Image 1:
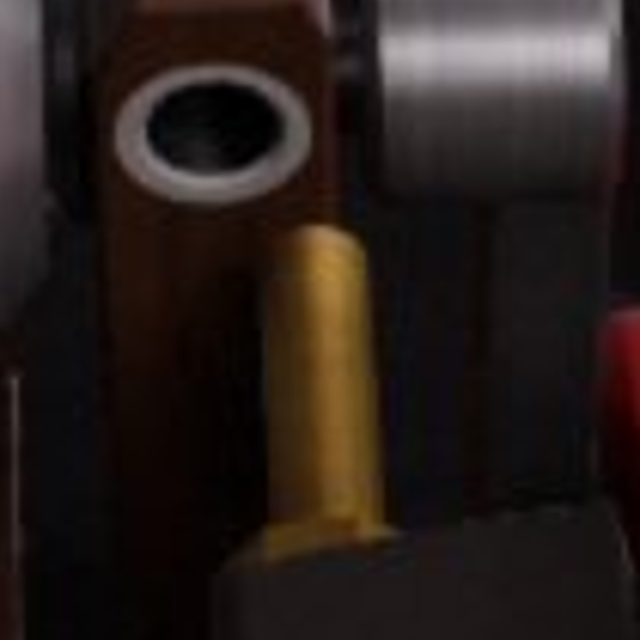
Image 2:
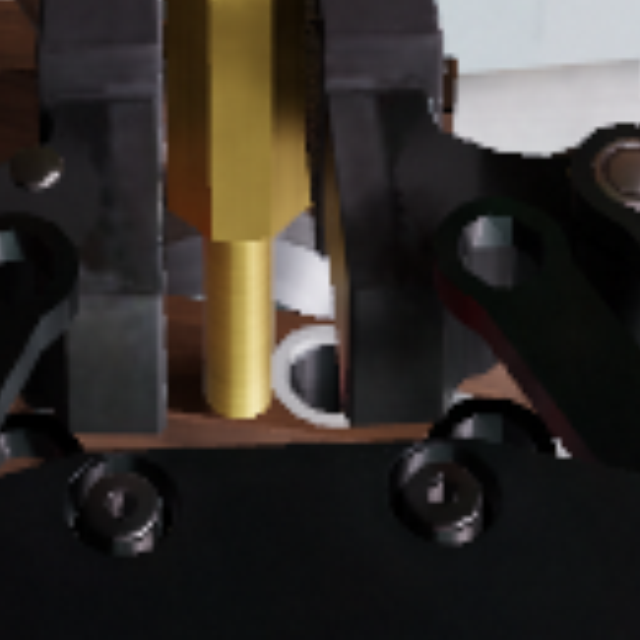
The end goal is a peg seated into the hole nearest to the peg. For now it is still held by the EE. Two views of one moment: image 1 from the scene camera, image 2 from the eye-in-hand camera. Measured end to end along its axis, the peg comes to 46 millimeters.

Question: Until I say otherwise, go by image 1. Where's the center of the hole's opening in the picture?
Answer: [212, 133]

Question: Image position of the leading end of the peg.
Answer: [311, 248]

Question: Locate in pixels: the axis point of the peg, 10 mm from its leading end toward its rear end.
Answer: [321, 412]

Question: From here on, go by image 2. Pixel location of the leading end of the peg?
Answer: [238, 399]

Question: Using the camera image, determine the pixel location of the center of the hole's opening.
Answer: [330, 375]

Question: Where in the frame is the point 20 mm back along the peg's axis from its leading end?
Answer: [237, 187]

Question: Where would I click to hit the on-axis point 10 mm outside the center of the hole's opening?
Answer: [333, 273]

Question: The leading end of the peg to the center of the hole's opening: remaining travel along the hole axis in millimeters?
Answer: 1.6 mm

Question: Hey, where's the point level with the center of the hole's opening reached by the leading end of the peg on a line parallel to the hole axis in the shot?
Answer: [238, 414]

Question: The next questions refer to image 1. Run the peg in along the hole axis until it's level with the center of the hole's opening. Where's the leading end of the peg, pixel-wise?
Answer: [310, 224]

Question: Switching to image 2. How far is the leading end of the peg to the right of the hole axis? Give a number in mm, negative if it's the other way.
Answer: -6.7

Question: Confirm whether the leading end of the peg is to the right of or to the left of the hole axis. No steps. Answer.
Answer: left

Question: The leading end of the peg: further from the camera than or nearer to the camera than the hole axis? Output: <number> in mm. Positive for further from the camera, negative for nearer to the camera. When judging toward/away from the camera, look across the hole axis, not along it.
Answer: -3.9

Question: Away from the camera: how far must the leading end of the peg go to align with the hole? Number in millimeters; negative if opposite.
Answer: 3.9

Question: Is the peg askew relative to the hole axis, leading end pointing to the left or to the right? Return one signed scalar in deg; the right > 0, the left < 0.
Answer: 1
